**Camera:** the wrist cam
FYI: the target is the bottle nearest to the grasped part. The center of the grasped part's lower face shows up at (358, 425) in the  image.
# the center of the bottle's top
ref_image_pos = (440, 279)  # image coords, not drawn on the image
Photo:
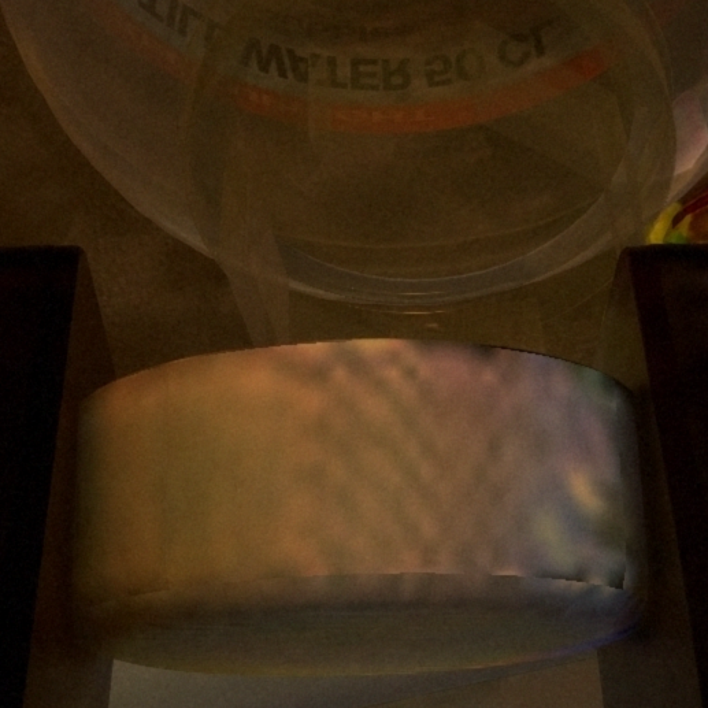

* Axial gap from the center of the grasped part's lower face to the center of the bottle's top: 7.1 mm
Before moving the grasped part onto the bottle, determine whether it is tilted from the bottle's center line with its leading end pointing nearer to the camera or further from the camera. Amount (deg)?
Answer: Nearer, 26 deg
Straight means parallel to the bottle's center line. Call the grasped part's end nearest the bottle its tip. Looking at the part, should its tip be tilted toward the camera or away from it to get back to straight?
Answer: away
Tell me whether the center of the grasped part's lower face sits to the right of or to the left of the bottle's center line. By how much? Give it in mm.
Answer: Left, 4.9 mm
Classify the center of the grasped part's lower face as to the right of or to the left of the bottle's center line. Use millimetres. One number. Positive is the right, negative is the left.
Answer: -4.9
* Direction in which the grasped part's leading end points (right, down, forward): [-0.03, -0.91, 0.41]
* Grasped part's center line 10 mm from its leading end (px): (362, 625)
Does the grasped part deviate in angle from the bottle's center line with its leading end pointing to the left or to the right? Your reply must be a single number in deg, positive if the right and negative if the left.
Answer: 2
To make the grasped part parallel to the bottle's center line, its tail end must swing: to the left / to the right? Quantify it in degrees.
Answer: Right, 2 deg
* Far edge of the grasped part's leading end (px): (373, 488)
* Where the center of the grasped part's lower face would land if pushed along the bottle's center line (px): (354, 327)
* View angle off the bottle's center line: 44 deg
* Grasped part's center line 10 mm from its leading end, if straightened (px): (363, 589)
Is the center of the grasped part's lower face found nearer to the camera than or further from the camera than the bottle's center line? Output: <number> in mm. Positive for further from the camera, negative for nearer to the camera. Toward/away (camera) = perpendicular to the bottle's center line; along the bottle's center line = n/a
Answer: 3.2
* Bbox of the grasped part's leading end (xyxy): [69, 336, 640, 489]
